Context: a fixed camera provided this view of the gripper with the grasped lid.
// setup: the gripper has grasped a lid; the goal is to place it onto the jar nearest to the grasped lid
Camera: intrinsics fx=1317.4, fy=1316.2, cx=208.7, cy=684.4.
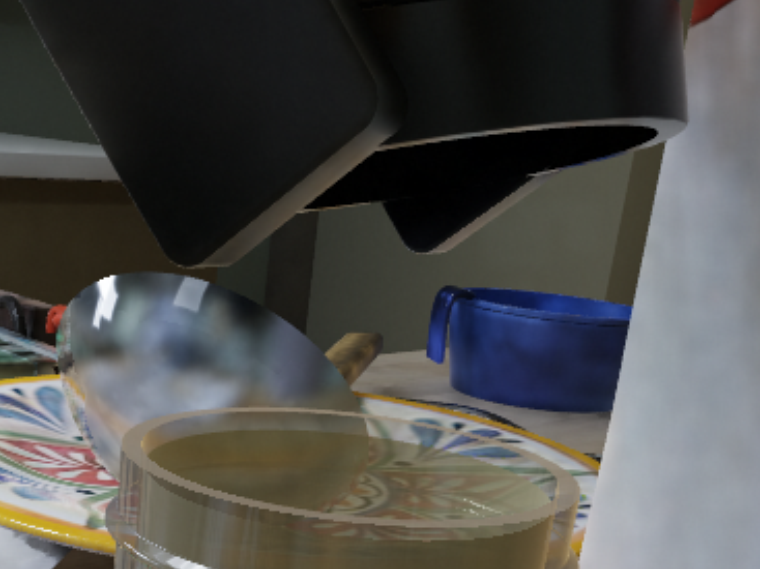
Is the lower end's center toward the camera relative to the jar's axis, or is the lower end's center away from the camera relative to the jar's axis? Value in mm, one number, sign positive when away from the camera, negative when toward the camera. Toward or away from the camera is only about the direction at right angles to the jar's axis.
+3.9
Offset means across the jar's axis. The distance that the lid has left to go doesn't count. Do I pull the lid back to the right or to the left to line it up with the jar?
left
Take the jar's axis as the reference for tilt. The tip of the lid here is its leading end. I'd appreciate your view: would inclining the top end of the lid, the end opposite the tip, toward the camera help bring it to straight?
Yes
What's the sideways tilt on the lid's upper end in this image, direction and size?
Left, 13°
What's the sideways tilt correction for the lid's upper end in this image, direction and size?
Right, 13°
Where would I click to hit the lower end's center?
x=404, y=176
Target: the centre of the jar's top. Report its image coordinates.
x=348, y=458
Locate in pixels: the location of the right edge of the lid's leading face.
x=682, y=134
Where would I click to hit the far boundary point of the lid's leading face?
x=406, y=198
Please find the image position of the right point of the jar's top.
x=581, y=484
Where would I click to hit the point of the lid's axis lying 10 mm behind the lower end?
x=394, y=62
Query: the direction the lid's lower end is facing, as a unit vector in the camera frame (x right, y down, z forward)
[0.13, 0.96, 0.25]
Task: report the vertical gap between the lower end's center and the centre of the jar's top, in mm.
26.5 mm
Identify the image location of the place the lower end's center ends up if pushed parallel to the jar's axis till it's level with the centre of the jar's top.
x=367, y=451
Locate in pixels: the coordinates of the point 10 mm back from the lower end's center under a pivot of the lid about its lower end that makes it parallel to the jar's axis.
x=419, y=59
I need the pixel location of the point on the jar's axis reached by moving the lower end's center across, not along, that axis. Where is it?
x=384, y=176
